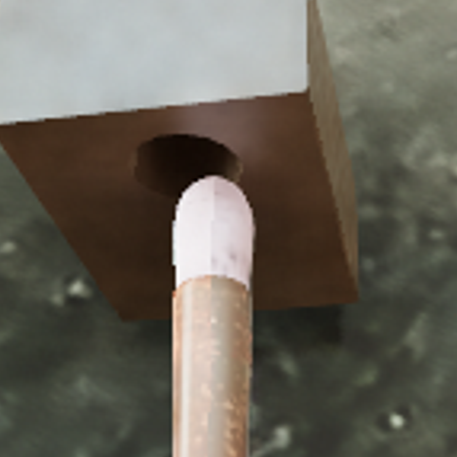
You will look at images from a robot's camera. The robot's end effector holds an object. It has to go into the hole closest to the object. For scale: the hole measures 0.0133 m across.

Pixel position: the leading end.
(215, 181)
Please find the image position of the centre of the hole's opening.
(185, 167)
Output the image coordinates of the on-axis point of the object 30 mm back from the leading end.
(211, 408)
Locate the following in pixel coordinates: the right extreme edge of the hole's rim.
(241, 171)
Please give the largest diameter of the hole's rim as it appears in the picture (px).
112 px
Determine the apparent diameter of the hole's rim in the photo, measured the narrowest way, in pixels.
64 px
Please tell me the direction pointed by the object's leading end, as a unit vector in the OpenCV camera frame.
[-0.03, -0.90, 0.43]
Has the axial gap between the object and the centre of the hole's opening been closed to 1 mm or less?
yes
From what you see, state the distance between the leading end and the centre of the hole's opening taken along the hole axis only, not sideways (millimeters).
0.5 mm
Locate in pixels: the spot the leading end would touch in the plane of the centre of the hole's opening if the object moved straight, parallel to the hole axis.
(215, 178)
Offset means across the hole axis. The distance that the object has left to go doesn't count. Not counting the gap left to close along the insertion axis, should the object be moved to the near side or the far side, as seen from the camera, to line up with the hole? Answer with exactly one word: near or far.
near
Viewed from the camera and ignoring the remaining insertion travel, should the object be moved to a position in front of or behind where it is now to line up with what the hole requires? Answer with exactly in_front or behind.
in_front
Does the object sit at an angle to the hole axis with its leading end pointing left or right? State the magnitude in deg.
0°
